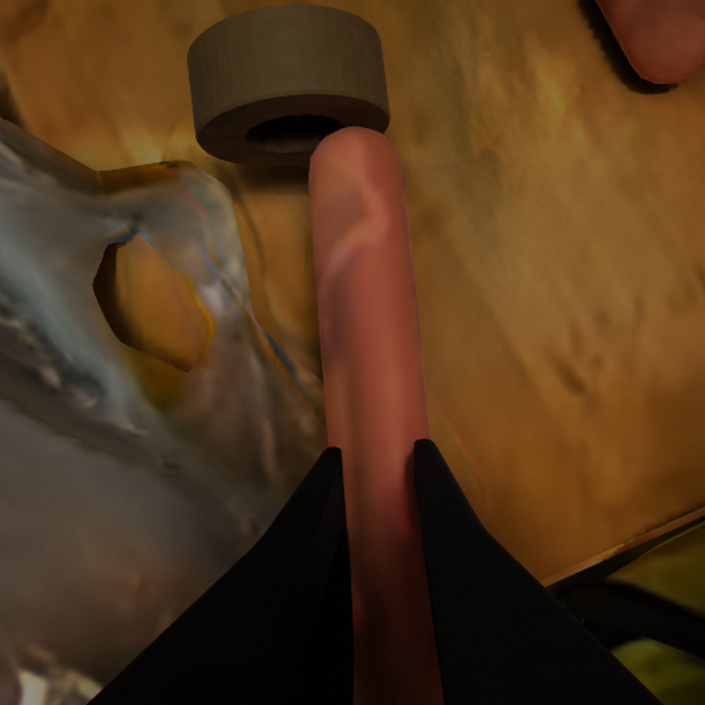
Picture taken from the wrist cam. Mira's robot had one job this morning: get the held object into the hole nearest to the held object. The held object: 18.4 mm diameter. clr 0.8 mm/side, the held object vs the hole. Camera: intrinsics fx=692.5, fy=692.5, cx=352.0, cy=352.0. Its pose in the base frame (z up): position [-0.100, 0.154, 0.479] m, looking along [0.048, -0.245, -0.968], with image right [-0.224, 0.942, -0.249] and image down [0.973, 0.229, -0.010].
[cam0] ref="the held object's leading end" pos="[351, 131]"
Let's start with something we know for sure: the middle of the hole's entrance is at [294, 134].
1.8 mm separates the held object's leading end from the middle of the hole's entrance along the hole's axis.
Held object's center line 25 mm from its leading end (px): [362, 252]
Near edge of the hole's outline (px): [290, 115]
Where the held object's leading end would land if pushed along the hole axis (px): [350, 122]
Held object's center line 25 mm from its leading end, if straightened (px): [366, 255]
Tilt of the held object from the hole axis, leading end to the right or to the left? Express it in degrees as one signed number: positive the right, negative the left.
+2
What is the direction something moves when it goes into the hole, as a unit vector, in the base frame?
[-0.94, -0.35, 0.00]
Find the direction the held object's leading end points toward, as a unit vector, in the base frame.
[-0.93, -0.35, -0.14]
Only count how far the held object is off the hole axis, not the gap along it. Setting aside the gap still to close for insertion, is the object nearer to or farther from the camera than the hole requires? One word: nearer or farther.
nearer
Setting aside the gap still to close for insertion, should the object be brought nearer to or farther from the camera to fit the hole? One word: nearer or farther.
farther
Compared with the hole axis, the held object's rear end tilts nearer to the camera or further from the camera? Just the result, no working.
Nearer
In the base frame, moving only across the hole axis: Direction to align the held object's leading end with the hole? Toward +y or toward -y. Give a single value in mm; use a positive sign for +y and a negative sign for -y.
-11.0
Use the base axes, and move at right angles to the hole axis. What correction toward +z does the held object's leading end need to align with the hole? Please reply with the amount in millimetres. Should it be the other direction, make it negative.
-0.3
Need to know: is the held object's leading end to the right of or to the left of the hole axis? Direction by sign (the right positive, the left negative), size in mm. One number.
+11.3
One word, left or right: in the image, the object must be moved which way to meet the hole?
left
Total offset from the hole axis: 11.8 mm
